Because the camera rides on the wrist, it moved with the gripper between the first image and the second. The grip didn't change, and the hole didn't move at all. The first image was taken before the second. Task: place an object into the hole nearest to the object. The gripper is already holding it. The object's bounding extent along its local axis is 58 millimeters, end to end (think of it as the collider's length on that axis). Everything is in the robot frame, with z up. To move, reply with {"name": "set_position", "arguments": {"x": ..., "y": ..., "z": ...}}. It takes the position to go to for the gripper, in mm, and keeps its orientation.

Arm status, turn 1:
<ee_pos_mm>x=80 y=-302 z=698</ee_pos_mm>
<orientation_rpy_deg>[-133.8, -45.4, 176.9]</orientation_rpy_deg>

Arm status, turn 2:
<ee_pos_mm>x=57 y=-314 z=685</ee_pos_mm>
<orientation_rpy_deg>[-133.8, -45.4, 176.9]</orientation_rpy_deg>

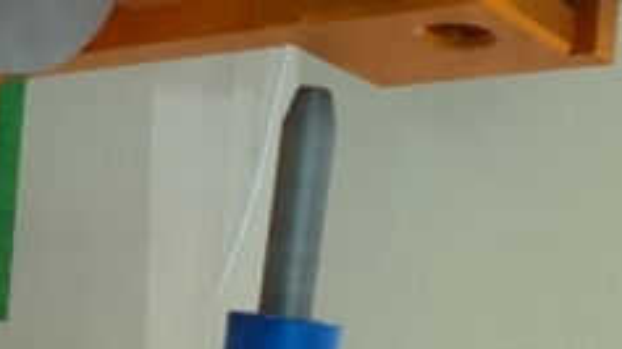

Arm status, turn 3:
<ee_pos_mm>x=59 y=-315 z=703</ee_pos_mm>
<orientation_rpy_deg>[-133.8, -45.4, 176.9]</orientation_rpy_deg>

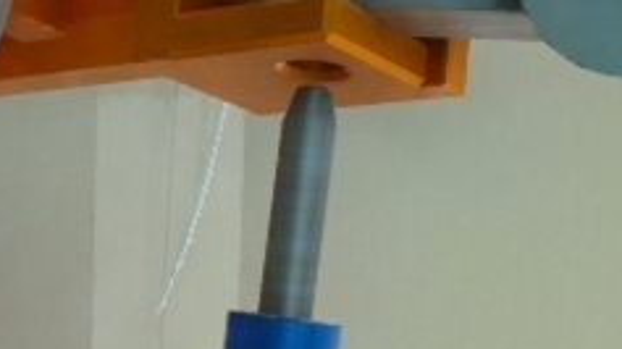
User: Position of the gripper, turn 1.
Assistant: x=80 y=-302 z=698
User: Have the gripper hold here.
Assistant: {"name": "set_position", "arguments": {"x": 59, "y": -315, "z": 703}}
